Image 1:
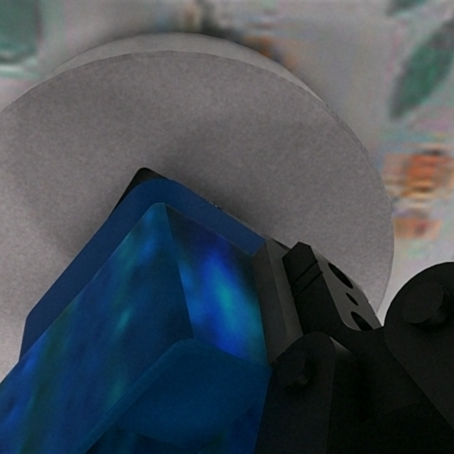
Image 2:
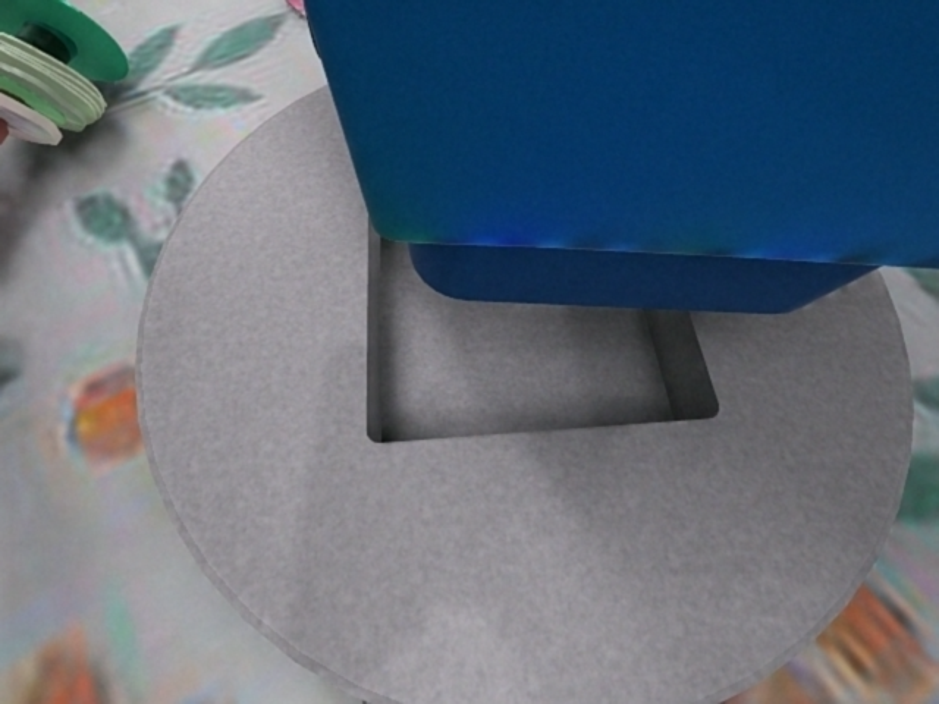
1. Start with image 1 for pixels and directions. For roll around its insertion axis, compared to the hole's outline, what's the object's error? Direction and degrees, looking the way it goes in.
Clockwise 7°

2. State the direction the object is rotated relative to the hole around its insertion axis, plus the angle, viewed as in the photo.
clockwise, 7°

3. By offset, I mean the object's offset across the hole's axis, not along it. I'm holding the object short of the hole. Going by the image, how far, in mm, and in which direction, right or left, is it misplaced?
1.1 mm, left

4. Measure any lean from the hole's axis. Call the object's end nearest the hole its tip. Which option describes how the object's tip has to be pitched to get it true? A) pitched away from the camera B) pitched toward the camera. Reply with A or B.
A

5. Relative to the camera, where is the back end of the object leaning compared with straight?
Away from the camera

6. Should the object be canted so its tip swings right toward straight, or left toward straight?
Right

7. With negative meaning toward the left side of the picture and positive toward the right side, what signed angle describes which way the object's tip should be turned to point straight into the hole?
+8°

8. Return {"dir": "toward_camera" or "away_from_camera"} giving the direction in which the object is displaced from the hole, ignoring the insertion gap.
{"dir": "toward_camera"}

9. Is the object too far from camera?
No
